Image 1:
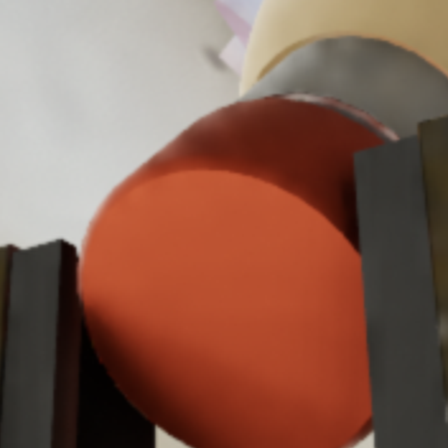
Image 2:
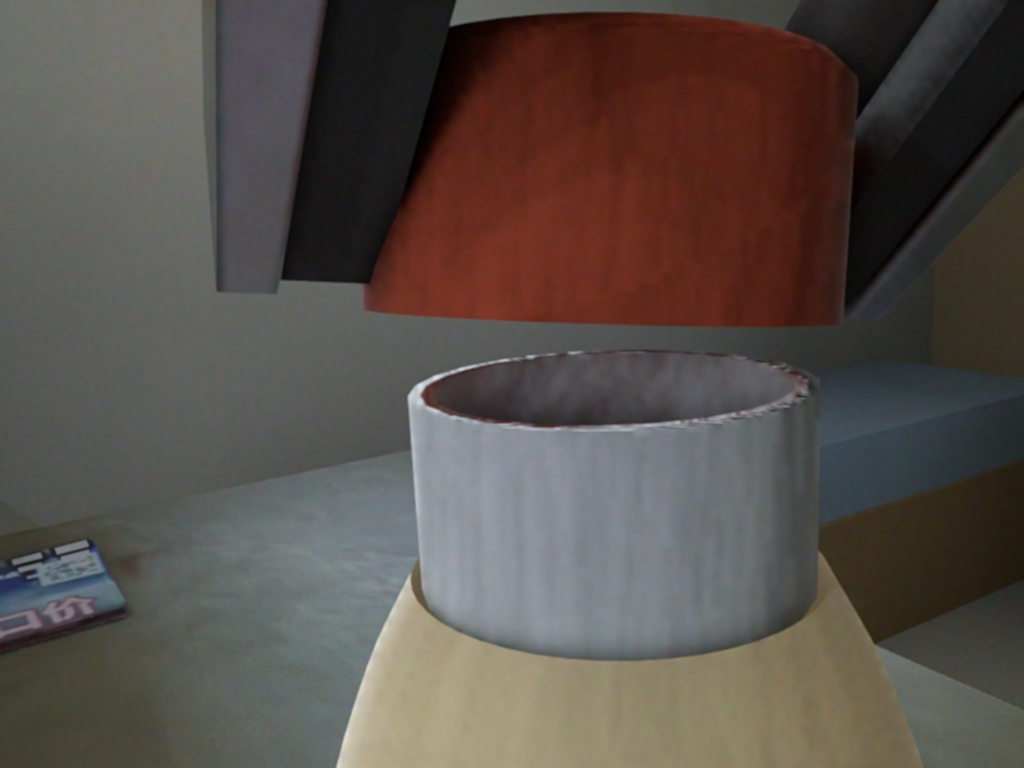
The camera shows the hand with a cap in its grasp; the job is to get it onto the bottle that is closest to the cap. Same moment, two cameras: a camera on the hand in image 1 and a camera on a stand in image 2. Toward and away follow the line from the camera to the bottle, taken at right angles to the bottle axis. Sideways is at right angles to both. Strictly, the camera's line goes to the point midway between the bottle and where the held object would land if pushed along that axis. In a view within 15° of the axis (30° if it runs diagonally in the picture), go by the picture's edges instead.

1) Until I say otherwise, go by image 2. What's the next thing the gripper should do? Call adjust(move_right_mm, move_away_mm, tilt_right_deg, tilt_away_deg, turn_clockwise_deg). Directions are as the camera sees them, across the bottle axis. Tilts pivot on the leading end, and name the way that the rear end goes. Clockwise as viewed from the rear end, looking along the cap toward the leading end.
adjust(1.0, 1.9, -4, -5, 0)
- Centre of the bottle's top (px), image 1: (316, 214)
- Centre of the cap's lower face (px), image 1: (289, 249)
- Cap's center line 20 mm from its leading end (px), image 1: (229, 324)
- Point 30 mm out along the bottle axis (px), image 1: (211, 340)
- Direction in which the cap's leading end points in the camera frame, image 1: [0.36, -0.37, 0.86]
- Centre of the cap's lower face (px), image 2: (597, 314)
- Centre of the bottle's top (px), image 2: (610, 382)
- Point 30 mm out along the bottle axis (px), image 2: (600, 28)
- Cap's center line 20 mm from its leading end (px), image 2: (605, 75)
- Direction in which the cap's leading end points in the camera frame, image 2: [-0.03, 0.99, 0.11]
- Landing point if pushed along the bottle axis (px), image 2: (599, 386)
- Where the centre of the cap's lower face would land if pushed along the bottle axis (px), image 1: (308, 225)
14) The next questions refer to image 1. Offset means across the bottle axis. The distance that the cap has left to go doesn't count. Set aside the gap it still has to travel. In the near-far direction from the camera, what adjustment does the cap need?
Move it nearer the camera.
